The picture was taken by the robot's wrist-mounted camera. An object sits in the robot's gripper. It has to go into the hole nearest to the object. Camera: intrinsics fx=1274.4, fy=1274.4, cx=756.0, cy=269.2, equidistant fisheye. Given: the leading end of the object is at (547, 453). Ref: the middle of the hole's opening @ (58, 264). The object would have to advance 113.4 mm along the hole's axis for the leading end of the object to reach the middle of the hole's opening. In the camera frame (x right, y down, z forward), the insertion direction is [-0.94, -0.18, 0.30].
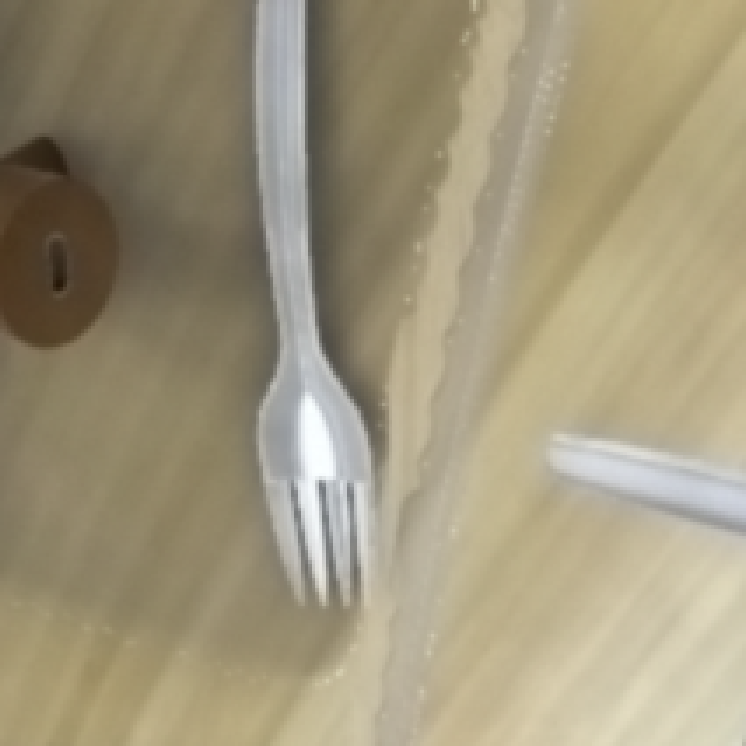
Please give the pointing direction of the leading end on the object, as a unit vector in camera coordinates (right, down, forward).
[-0.94, -0.16, 0.29]
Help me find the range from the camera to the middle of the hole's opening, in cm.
26.4 cm
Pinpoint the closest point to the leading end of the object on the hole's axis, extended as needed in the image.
(549, 397)
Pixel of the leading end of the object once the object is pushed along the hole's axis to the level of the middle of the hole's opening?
(62, 309)
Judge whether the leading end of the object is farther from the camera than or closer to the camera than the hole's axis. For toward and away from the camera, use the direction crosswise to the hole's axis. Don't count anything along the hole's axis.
farther
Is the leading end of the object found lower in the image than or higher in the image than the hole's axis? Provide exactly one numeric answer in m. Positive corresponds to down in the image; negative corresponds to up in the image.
0.008
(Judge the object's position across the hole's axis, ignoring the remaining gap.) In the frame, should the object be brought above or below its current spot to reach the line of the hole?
Above
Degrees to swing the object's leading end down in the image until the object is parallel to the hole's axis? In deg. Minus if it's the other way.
-1
